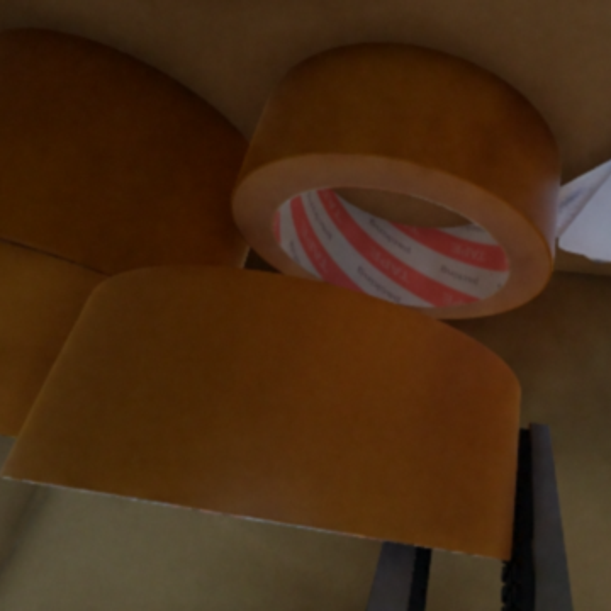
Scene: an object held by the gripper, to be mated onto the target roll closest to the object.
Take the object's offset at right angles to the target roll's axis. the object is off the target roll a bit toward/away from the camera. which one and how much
toward, 16 mm

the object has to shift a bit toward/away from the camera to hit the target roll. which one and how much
away, 16 mm

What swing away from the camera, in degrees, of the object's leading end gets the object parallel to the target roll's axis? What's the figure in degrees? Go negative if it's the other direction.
-5

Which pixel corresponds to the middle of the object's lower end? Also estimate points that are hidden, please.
[316, 371]

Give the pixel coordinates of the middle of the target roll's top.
[390, 259]

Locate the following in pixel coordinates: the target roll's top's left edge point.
[230, 218]

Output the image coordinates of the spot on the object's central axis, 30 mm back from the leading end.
[284, 497]

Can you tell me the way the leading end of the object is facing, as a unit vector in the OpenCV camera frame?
[0.15, -0.88, 0.44]

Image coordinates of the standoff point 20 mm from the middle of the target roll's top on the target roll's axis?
[378, 316]

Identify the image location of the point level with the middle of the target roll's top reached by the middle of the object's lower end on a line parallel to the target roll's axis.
[354, 224]

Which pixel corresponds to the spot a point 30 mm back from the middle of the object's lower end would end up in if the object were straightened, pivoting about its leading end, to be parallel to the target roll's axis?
[283, 497]

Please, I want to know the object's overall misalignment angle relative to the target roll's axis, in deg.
5 degrees
